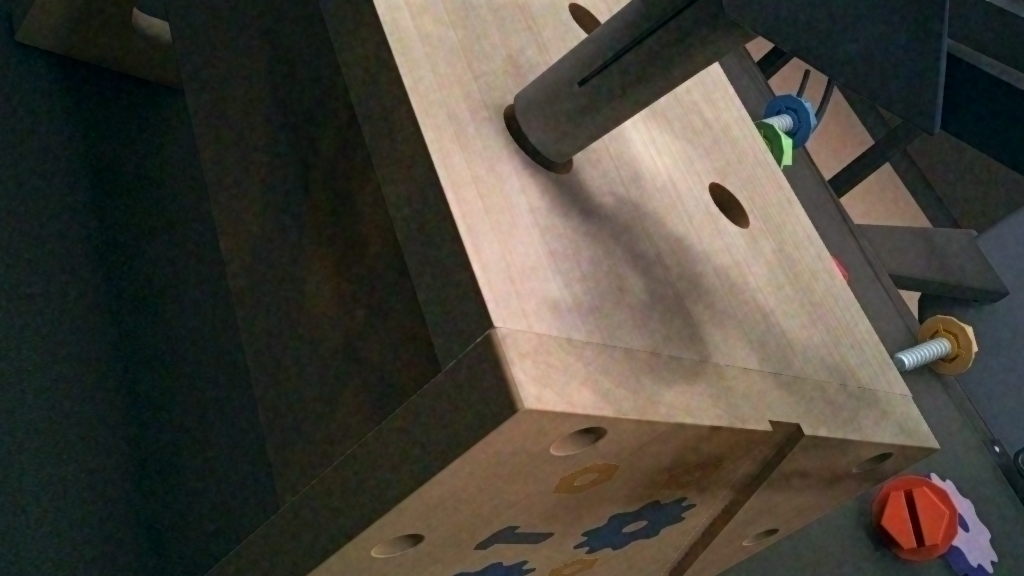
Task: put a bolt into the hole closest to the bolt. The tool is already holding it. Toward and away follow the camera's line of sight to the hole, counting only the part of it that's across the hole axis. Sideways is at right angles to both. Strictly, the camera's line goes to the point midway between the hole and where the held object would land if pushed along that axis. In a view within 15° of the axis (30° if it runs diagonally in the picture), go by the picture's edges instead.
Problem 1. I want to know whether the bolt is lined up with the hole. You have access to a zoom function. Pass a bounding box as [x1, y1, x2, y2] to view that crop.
[430, 0, 800, 370]
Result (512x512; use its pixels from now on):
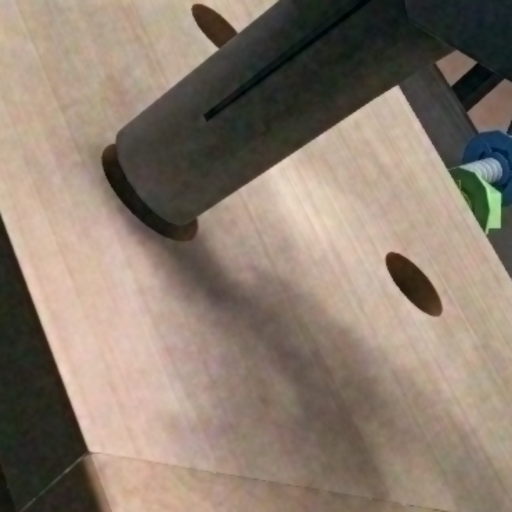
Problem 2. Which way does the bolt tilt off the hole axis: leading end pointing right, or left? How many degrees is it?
8.1° left
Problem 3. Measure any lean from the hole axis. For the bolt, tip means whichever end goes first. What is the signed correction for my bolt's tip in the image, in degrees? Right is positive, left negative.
8.1°
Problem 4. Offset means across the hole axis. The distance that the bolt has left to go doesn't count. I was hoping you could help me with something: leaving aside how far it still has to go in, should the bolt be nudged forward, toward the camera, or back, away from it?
back
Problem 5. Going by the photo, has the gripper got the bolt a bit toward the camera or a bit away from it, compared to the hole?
A bit toward the camera, 2 mm.
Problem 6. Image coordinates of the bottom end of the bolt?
(152, 177)
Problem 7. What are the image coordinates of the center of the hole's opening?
(151, 191)
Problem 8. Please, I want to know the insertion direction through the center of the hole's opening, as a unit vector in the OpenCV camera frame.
[-0.63, 0.57, 0.53]
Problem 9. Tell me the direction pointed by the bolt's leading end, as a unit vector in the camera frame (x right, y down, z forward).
[-0.73, 0.48, 0.49]
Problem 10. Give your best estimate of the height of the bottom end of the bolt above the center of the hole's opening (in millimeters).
2
